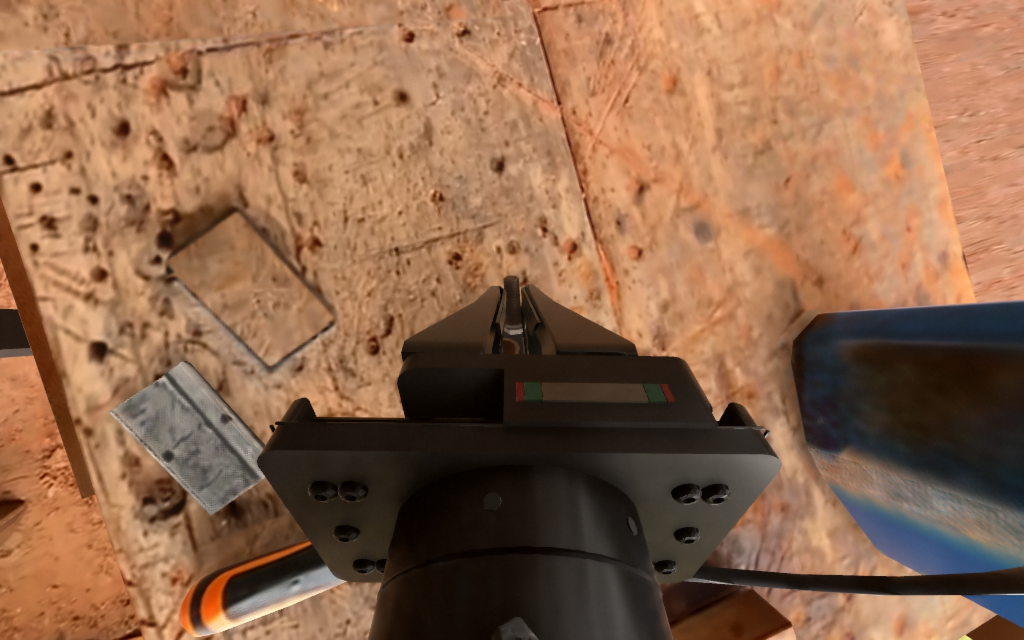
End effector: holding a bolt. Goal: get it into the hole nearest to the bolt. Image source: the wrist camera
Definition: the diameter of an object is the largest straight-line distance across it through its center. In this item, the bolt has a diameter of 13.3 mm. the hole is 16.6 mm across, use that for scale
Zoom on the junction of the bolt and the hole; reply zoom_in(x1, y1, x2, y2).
zoom_in(450, 240, 590, 380)
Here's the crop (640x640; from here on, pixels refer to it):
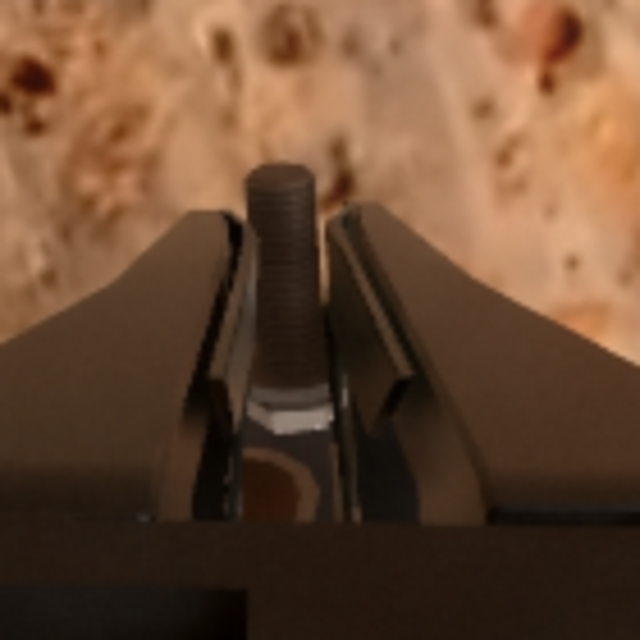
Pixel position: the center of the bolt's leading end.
(295, 414)
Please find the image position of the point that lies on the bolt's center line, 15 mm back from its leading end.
(286, 280)
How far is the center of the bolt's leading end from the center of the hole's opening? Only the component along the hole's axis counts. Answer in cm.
0.80 cm
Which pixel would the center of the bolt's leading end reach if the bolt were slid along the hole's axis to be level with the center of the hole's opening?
(305, 475)
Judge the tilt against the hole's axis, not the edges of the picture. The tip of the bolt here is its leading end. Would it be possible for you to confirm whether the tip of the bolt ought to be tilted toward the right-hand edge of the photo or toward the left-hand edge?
It ought to be tilted toward the right-hand edge.
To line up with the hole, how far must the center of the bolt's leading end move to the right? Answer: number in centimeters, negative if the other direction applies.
-0.90
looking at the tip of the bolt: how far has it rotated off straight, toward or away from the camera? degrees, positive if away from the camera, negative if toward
-7°
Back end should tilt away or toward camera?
toward
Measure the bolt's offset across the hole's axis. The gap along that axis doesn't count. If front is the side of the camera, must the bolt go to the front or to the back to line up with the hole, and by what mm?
To the front, 2.7 mm.
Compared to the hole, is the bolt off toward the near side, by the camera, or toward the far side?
Toward the far side, 2.7 mm.
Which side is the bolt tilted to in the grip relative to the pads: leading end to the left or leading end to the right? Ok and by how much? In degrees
right, 5 degrees
